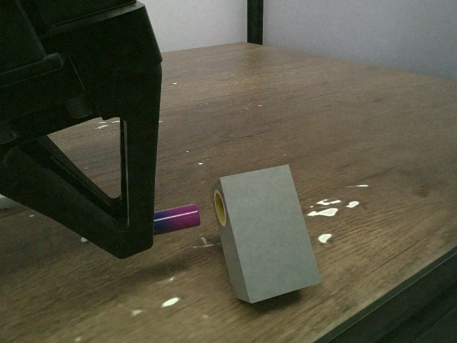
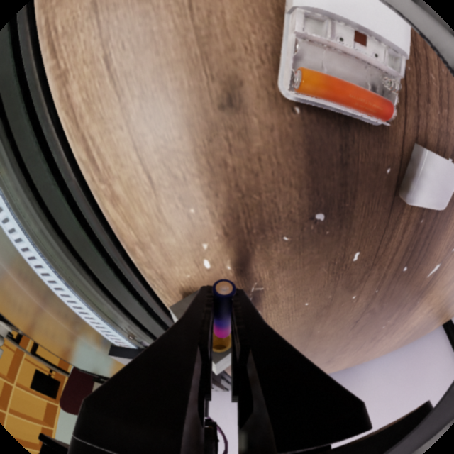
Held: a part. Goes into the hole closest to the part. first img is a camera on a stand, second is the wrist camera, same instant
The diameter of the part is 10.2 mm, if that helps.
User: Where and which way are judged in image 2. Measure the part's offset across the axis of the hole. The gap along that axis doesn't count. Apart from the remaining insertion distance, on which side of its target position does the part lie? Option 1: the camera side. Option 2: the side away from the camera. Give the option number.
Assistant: 2
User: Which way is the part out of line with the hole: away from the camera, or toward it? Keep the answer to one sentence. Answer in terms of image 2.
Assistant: It is out of line away from the camera.
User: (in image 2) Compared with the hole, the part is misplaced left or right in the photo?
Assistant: Right
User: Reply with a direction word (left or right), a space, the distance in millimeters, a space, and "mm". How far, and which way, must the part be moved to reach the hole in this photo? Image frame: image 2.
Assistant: left 1.8 mm
